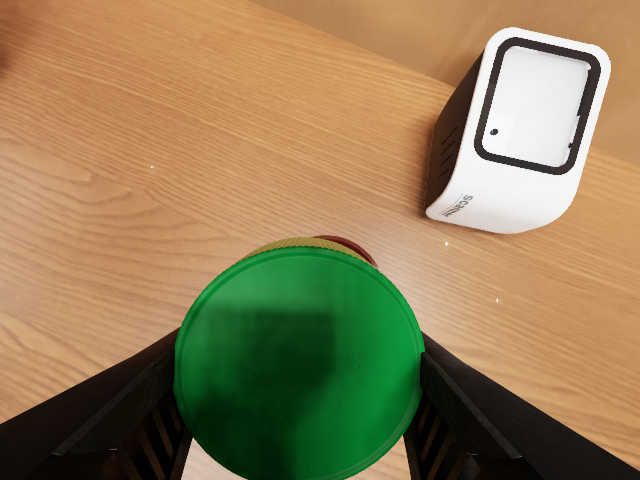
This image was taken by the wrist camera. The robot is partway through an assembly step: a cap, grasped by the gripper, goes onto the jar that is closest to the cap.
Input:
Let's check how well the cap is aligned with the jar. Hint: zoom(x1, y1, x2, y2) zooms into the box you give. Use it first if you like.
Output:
zoom(180, 130, 530, 480)
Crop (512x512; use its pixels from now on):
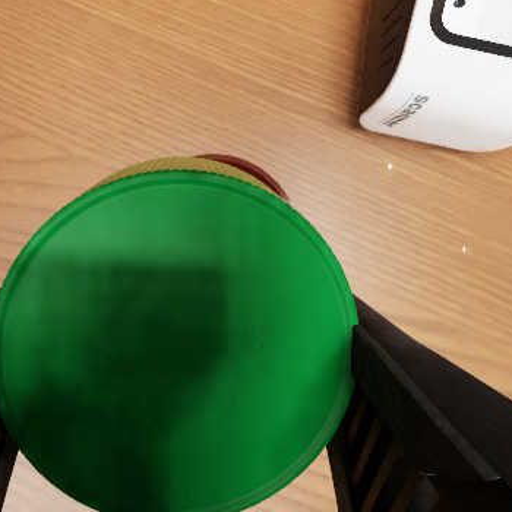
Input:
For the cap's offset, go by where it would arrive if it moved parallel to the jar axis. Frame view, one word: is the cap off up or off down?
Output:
down
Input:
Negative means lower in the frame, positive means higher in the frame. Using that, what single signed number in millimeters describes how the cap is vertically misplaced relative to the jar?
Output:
-14.6 mm
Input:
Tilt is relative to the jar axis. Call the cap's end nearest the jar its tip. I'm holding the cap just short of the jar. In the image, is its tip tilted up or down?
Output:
Up
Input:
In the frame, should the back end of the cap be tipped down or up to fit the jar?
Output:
up
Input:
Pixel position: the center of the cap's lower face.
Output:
[181, 294]
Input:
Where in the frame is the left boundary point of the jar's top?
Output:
[125, 238]
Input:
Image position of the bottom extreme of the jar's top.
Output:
[215, 335]
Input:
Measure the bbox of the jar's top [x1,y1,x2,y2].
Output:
[126, 154, 301, 334]
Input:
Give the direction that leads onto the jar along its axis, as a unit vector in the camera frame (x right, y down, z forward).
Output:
[-0.06, 0.25, 0.97]
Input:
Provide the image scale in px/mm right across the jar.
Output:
3.0
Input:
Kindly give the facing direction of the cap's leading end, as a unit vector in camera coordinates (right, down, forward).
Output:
[-0.05, -0.08, 1.00]
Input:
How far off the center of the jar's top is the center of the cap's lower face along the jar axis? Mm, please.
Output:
Hard to tell when looking along the axis: probably 22 to 35 mm. A look from the side would help.
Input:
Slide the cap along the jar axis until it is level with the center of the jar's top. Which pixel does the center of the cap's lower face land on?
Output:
[181, 284]
